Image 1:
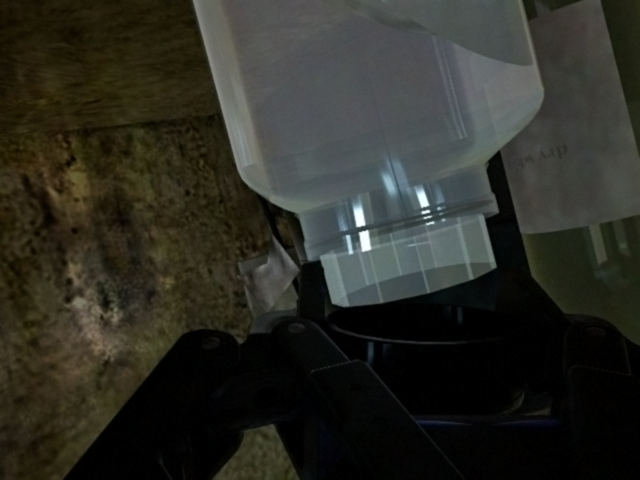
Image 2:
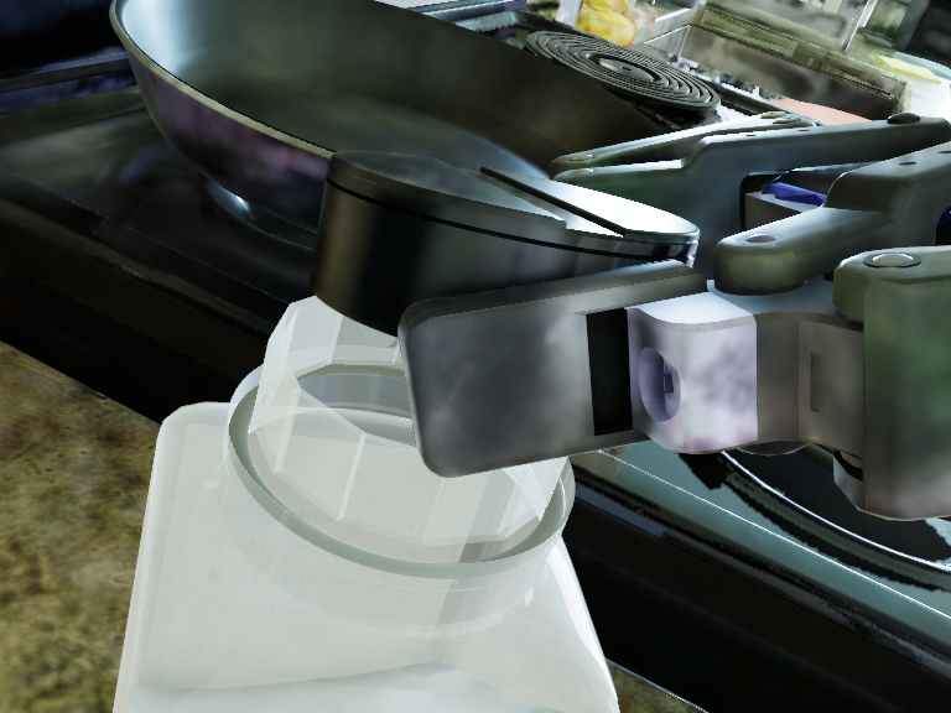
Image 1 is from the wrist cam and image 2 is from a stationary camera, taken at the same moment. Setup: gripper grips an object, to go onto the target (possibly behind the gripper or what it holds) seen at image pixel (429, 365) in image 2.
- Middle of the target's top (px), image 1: [413, 282]
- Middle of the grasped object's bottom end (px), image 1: [420, 319]
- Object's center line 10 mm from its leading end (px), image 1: [420, 354]
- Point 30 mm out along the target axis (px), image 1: [438, 380]
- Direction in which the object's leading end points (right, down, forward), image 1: [-0.01, -1.00, -0.06]
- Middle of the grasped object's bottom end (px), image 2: [490, 314]
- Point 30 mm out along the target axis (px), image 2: [484, 186]
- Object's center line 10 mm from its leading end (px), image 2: [503, 250]
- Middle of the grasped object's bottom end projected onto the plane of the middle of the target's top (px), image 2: [472, 367]
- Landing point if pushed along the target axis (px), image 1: [411, 286]
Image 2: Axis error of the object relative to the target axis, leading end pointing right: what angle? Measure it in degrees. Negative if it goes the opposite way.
6
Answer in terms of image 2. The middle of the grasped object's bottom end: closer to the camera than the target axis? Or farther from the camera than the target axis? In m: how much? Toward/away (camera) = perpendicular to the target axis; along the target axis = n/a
0.0036 m farther
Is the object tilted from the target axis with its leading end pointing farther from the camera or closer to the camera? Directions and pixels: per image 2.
Closer
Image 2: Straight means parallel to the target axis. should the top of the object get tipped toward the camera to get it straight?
yes
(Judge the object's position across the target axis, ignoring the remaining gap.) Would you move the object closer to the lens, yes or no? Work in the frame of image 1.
No
